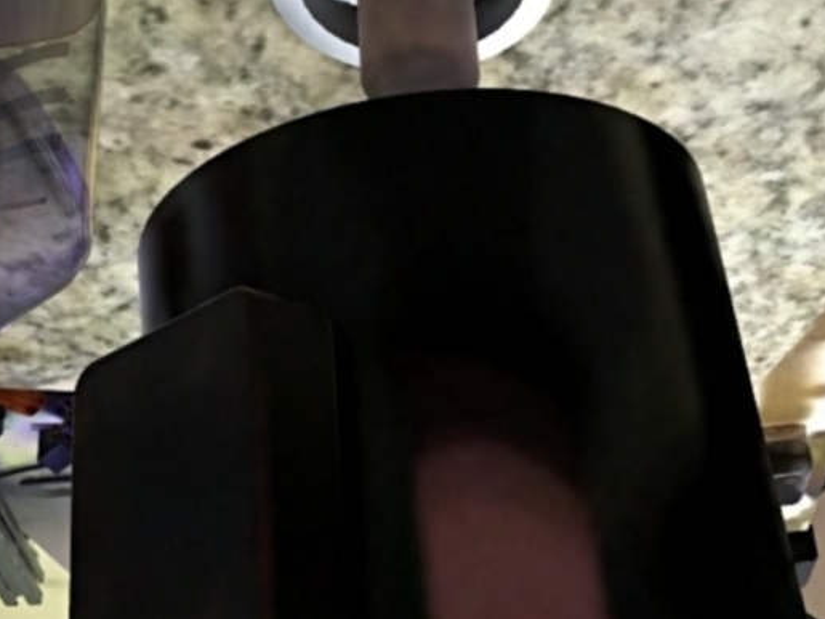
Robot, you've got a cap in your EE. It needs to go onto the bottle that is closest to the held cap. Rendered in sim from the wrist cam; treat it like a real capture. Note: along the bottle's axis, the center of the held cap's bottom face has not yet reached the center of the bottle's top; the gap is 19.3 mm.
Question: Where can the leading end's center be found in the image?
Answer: [429, 245]
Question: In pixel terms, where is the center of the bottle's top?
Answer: [421, 89]
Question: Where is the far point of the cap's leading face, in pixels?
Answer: [435, 353]
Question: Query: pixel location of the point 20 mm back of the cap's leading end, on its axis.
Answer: [459, 449]
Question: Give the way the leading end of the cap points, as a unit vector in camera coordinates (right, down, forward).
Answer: [-0.17, -0.91, 0.39]
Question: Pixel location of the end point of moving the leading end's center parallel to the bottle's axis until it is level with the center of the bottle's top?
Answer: [418, 78]
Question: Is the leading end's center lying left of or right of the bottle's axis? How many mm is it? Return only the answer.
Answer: 0 mm
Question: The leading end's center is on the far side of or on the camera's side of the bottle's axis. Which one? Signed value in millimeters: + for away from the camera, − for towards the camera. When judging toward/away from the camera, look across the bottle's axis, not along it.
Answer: -2
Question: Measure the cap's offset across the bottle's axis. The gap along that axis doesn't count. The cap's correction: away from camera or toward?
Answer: Away from the camera.
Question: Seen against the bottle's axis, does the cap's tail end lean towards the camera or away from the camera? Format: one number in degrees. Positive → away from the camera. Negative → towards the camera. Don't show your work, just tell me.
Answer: 4
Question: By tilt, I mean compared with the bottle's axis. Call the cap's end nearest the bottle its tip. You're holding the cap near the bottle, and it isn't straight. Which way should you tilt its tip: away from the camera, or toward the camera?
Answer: away
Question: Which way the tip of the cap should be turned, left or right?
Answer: It should be turned to the right.
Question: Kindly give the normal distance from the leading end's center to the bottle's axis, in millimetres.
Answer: 2
